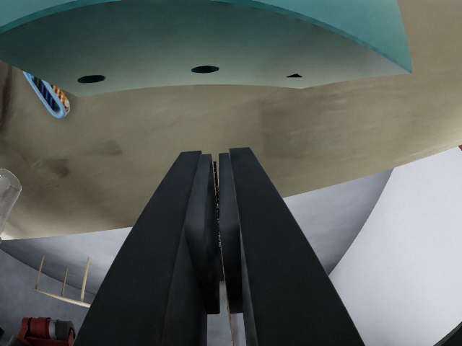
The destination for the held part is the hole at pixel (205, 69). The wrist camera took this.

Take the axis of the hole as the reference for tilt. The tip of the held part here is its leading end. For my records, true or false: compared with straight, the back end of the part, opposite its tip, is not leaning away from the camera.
True

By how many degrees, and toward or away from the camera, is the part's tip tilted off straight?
2.9 degrees, away from the camera.

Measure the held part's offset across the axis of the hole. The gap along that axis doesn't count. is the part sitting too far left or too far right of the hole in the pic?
too far right

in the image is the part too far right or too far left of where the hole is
too far right

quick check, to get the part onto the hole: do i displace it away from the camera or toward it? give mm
toward the camera, 11.8 mm
